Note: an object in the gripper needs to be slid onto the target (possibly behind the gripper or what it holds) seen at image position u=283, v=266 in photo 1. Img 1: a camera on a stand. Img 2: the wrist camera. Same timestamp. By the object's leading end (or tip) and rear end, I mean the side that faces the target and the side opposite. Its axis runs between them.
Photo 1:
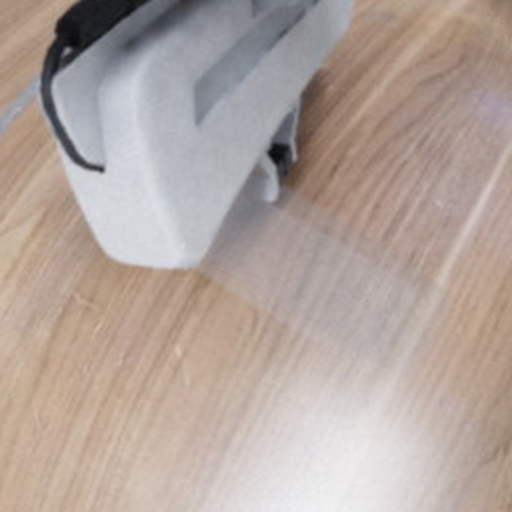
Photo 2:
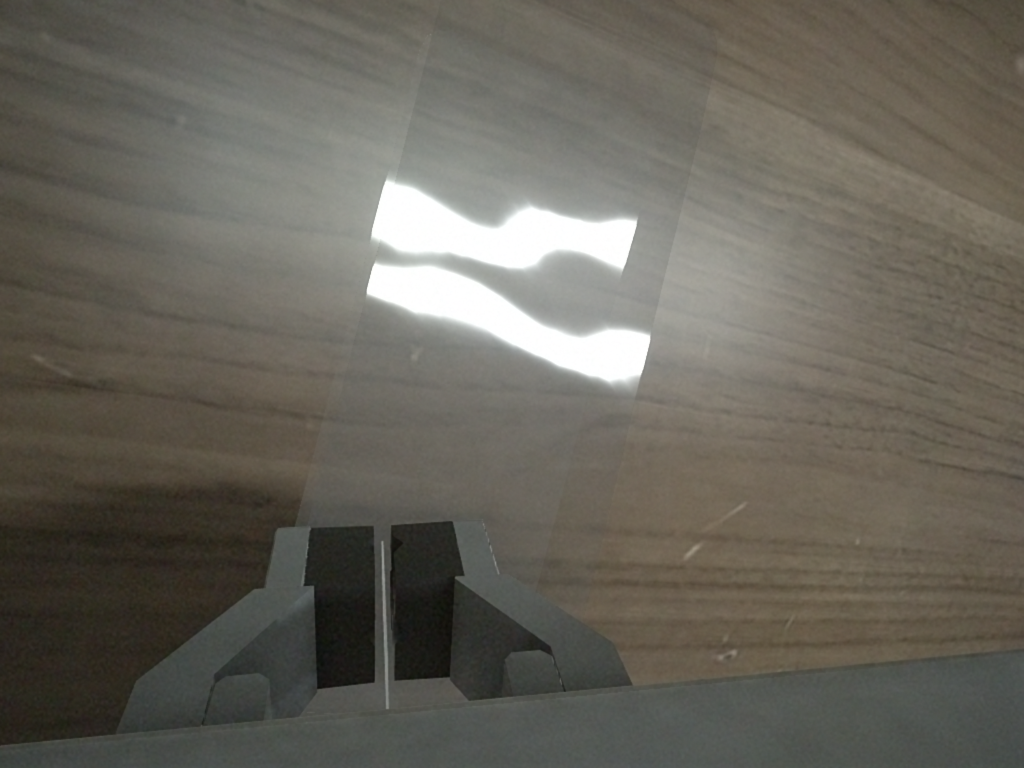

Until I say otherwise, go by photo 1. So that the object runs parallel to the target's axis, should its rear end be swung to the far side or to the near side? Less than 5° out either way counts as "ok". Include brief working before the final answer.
If it were straight, the object would be seen about 25° from end-on
It's seen about 24° from end-on
Its rear end leans 25 - 24 = 1° to the near side, so its leading end points to the far side
Answer: ok
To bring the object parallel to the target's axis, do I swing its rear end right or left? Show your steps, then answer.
Leading end at [315, 262]
30 mm back along its center line: [324, 237]
If it were straight, that would be at [319, 236]
The difference has a component of 4.6 px right
At about 2.08 px/mm, that's 4.6 / 2.08 = 2.2 mm
Its rear end leans asin(2.2 / 30) = 4° that way, so its leading end points left
Answer: Left
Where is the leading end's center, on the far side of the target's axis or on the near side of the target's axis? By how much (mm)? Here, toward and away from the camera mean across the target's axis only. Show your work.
Photo 1: leading end at [315, 262], target at [283, 266]
Photo 2: leading end at [515, 333], target at [472, 408]
Let g be the gap along the axis, d the offset away from photo 1's camera, and s the offset to the right in photo 1
s ≈ 17.6 mm
In photo 1 it looks 2.1 mm out along the axis: 0.41 g + 0.91 d - 0.07 s = 2.1
In photo 2 it looks 1.1 mm out along the axis: 0.37 g - 0.71 d - 0.6 s = 1.1
Solving: g = 20.7 mm, d = -5.7 mm
Answer: Near side, 5.7 mm
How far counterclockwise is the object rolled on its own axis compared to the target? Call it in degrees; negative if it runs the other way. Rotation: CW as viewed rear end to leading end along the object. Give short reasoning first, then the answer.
Across its leading end, its midline runs from [204, 191] to [432, 338]
Matched to the target, that would run from [203, 193] to [433, 336]
So it's rolled about 1° clockwise
Answer: -1
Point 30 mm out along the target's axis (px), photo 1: [283, 243]
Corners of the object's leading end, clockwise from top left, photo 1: [237, 156], [455, 296], [407, 384], [170, 232]
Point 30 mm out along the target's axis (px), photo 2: [525, 434]
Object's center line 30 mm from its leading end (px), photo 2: [589, 330]
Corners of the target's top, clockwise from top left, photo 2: [423, 16], [672, 129], [511, 734], [242, 727]
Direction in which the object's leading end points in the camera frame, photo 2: [-0.39, -0.05, 0.92]
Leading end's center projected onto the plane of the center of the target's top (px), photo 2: [478, 327]
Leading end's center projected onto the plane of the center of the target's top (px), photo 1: [312, 277]
